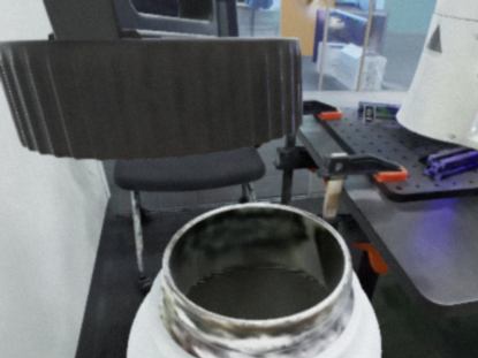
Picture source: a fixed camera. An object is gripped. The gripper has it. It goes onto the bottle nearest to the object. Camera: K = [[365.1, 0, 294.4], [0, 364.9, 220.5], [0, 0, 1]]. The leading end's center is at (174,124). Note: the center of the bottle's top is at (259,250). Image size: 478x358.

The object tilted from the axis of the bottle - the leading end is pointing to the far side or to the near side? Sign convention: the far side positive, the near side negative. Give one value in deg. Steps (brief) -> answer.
If it were straight, the object would be seen about 70° from end-on
It's seen about 80° from end-on
Its rear end leans 80 - 70 = 10° to the far side, so its leading end points to the near side
Answer: -10
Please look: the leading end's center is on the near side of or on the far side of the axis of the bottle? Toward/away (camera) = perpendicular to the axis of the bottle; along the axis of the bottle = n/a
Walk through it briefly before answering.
Leading end at (174,124), bottle at (259,250)
Gap along the axis ≈ 36.3 mm
Pushed straight on, it lands at (188,232)
Its miss has a component of 22.9 px to the far side
Scale that way ≈ 1.93 px/mm
Offset = 22.9 / 1.93 = 11.9 mm
Answer: Far side
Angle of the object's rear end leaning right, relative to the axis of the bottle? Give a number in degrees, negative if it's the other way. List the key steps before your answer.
Leading end at (174,124)
20 mm back along its center line: (162,42)
If it were straight, that would be at (164,43)
The difference has a component of 3.8 px left
At about 4.34 px/mm, that's 3.8 / 4.34 = 0.9 mm
Its rear end leans asin(0.9 / 20) = 3° that way, so its leading end points right
Answer: -3
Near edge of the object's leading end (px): (157,160)
